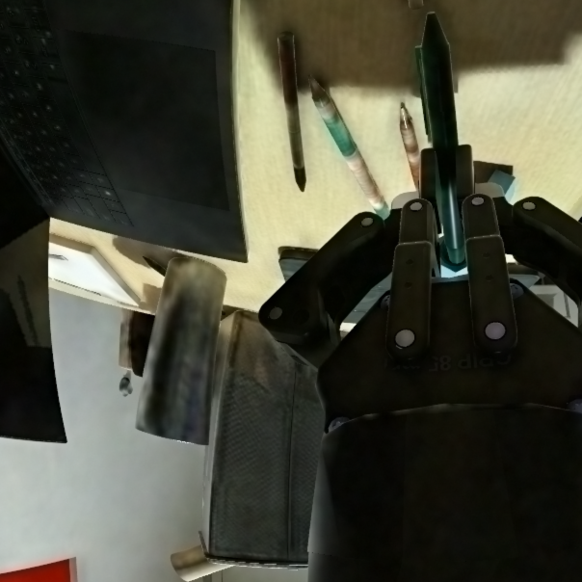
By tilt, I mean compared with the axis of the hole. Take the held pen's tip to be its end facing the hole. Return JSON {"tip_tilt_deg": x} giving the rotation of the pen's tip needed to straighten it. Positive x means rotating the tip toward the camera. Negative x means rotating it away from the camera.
{"tip_tilt_deg": -17}
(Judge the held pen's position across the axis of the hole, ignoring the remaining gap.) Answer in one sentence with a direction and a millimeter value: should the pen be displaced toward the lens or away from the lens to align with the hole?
It should be displaced 6.1 mm away from the lens.
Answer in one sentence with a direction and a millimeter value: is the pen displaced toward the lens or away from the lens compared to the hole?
It is displaced 6.1 mm toward the lens.
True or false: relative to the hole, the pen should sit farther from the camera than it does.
True
